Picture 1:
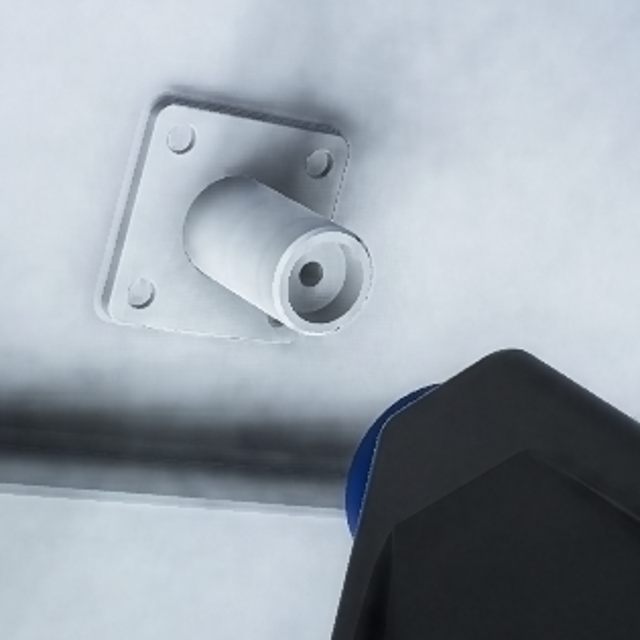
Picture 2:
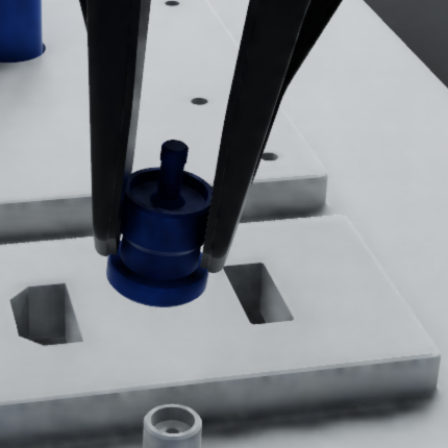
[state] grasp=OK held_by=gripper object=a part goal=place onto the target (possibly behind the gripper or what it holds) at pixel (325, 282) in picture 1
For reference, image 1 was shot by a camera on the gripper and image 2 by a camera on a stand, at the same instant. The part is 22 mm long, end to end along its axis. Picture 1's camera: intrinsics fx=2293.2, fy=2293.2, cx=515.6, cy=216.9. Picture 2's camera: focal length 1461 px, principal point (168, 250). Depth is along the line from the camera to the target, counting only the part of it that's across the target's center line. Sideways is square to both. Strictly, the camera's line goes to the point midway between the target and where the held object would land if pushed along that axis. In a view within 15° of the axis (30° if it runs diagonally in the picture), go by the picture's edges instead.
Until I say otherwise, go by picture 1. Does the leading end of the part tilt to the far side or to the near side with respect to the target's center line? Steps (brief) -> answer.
Leading end at (437, 483)
10 mm back along its center line: (512, 526)
If it were straight, that would be at (519, 538)
The difference has a component of 12.3 px to the near side
At about 11.78 px/mm, that's 12.3 / 11.78 = 1.0 mm
Its rear end leans asin(1.0 / 10) = 6° that way, so its leading end points to the far side
Answer: far side
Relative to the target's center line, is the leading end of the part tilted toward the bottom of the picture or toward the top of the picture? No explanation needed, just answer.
down
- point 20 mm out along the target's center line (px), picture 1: (474, 369)
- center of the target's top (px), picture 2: (172, 420)
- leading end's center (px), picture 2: (156, 279)
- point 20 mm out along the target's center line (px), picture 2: (176, 300)
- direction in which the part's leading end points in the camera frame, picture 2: [-0.12, 0.83, 0.54]
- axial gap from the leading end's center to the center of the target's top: 18.3 mm
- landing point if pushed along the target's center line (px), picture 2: (153, 386)
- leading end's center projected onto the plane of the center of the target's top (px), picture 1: (306, 394)
